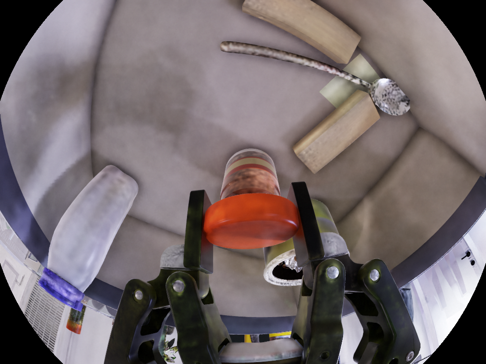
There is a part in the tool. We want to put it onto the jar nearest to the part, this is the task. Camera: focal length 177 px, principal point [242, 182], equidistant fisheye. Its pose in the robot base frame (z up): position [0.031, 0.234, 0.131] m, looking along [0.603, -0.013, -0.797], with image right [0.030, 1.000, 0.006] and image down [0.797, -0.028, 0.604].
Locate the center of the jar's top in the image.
[250, 211]
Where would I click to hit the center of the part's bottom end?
[250, 217]
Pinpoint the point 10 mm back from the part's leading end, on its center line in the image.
[252, 237]
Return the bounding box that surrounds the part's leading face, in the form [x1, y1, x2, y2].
[204, 192, 296, 232]
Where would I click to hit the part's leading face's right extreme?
[295, 213]
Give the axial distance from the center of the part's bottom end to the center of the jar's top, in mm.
22.1 mm
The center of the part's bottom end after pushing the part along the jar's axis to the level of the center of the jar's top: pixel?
[249, 187]
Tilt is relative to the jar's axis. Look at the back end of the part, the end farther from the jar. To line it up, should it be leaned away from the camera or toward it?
Toward it
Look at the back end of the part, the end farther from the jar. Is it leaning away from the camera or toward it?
Away
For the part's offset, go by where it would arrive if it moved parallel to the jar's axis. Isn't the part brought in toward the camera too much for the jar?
Yes
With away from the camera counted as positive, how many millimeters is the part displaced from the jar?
-19.9 mm
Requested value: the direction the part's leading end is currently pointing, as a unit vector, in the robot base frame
[-0.29, -0.03, -0.96]
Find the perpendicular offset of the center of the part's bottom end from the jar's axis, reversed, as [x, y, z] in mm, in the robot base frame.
[19.9, 0.5, 0.0]
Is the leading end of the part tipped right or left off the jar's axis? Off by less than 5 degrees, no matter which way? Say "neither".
neither
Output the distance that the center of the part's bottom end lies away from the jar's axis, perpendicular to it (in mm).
19.9 mm
